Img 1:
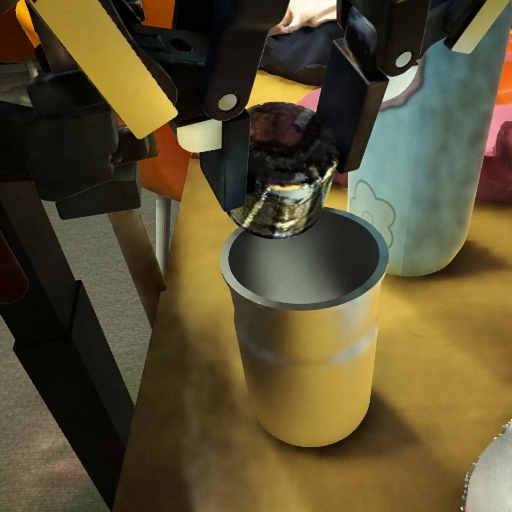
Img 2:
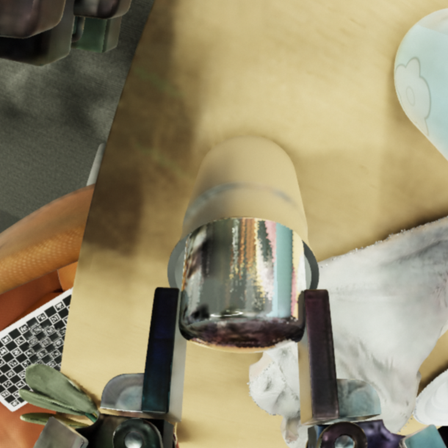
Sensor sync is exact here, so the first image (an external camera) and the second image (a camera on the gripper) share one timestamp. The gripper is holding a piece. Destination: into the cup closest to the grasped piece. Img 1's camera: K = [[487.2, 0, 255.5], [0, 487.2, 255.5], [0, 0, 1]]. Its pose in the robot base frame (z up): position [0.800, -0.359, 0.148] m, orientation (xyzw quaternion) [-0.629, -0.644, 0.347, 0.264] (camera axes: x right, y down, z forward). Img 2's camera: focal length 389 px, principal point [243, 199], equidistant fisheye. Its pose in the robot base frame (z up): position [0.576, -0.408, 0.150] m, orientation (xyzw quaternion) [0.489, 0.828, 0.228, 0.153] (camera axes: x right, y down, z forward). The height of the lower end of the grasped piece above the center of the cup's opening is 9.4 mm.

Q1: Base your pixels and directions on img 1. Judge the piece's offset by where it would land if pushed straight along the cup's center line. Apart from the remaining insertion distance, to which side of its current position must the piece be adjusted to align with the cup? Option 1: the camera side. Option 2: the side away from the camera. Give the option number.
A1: 1
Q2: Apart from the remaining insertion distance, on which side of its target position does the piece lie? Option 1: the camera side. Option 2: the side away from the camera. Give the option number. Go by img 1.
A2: 2
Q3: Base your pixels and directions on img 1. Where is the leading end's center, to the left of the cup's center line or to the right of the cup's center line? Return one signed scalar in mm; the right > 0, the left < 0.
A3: -9.2
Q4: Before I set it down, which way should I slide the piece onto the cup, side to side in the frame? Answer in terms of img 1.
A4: Right
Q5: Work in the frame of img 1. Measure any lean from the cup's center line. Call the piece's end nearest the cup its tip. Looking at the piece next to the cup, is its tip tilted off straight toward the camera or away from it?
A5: Its tip is tilted off away from the camera.
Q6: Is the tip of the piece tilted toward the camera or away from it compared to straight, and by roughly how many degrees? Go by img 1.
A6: Away from the camera, 20°
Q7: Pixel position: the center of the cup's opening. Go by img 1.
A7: [302, 252]
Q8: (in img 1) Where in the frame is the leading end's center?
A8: [272, 197]
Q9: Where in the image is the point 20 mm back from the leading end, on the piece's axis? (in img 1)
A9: [278, 160]
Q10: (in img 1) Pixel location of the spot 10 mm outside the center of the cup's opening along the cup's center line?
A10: [301, 228]
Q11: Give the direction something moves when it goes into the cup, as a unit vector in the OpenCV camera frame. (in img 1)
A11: [0.10, 0.78, 0.62]
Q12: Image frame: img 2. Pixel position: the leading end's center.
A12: [244, 247]
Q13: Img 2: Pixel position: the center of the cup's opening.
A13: [242, 280]
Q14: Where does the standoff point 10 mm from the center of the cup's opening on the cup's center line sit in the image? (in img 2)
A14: [241, 299]
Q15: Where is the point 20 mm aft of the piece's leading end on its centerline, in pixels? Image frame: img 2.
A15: [242, 306]
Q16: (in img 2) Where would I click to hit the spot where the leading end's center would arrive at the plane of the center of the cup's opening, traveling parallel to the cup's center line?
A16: [245, 230]
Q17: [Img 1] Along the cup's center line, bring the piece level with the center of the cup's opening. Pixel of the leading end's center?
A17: [274, 218]
